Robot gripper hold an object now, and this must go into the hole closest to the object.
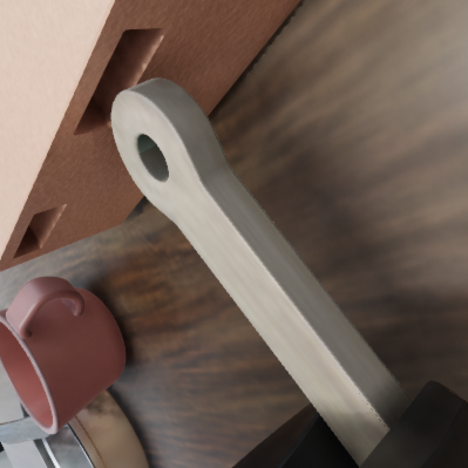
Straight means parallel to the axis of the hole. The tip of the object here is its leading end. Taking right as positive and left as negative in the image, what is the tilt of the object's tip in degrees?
-4°

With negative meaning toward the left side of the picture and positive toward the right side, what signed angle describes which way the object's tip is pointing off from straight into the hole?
-4°

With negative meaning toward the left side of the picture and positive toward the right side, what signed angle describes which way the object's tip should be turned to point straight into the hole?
+4°

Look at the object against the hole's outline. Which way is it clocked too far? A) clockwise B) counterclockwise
B

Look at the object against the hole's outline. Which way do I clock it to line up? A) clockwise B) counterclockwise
A

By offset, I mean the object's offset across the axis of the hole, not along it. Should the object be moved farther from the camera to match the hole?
No

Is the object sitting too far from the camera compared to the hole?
Yes

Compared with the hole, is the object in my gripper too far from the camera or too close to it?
It's too far from the camera.
